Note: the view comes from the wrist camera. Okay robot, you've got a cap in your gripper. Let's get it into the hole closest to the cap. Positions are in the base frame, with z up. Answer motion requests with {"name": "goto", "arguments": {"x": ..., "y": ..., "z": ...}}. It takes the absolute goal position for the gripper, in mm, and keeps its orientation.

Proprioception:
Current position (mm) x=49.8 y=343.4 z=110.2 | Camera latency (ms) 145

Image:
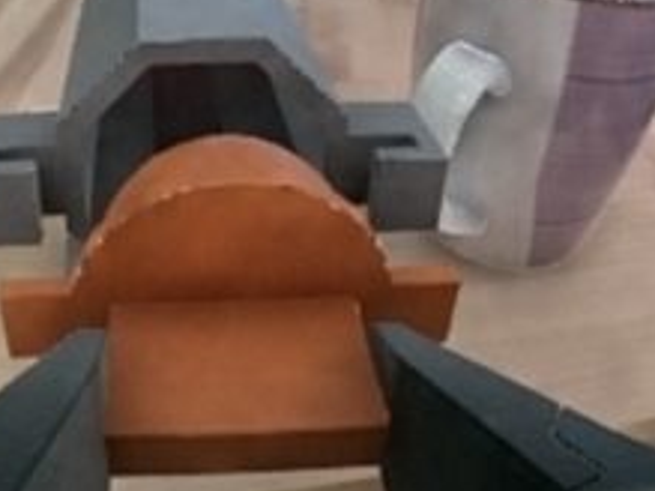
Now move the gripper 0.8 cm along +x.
{"name": "goto", "arguments": {"x": 57.8, "y": 343.4, "z": 110.2}}
